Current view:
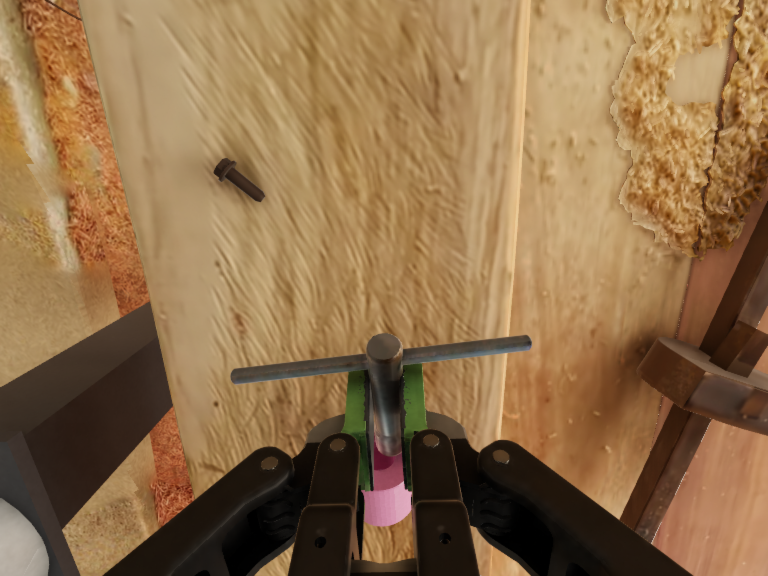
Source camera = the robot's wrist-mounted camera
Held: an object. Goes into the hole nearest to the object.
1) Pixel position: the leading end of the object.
(391, 442)
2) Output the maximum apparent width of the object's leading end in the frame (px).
30
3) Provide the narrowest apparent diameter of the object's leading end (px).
30
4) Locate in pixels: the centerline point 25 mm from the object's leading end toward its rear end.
(389, 417)
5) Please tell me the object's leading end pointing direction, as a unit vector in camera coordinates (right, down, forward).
[0.05, 0.71, 0.71]
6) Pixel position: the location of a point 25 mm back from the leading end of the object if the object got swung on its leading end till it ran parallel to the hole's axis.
(388, 407)
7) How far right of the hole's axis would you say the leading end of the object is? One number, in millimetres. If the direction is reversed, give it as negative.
6.1
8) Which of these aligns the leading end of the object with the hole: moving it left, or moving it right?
left
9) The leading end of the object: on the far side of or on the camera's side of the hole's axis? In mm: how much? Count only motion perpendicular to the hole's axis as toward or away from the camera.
4.4 mm to the far side
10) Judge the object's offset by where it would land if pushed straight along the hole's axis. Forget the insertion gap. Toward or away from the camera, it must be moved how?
Toward the camera
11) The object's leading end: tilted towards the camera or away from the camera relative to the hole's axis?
away
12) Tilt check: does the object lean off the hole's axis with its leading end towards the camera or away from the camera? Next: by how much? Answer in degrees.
11.8 degrees away
